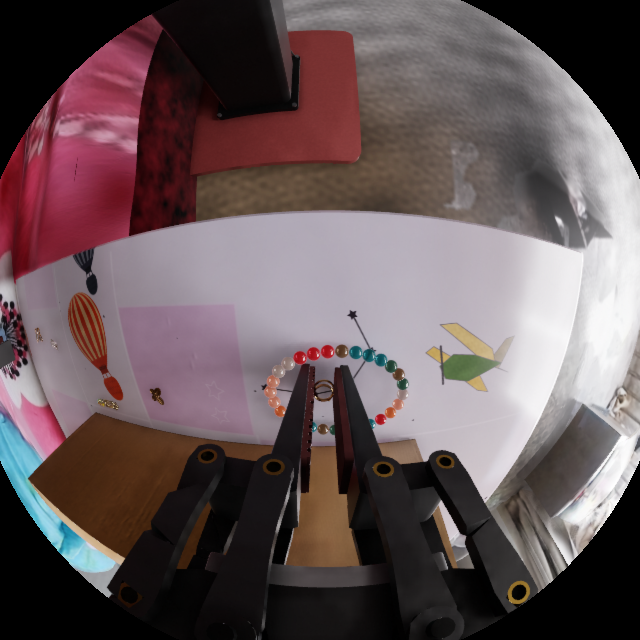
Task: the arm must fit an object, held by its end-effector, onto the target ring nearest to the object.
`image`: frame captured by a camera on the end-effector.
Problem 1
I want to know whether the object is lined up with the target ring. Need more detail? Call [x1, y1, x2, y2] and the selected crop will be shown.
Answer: [280, 330, 380, 430]
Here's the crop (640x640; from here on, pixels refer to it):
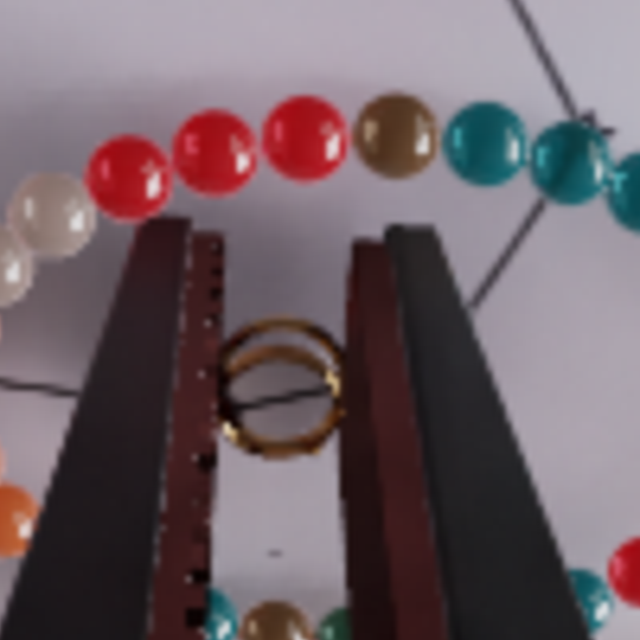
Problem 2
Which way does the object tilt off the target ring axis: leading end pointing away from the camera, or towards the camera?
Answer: Away
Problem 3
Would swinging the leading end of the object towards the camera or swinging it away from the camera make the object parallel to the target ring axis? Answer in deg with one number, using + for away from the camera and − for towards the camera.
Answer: -22
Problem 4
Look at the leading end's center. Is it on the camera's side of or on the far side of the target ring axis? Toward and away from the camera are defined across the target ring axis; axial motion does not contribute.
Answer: Camera's side
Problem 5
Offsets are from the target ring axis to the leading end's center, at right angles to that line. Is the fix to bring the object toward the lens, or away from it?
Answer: Away from the lens, 6 mm.
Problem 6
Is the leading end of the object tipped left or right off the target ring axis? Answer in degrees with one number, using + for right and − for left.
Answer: -1
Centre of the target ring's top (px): [281, 412]
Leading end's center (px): [277, 383]
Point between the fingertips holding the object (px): [283, 350]
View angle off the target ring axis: 34°
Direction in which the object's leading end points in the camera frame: [-0.01, 0.10, 0.99]
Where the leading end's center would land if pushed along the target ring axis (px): [276, 355]
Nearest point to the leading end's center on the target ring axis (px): [281, 441]
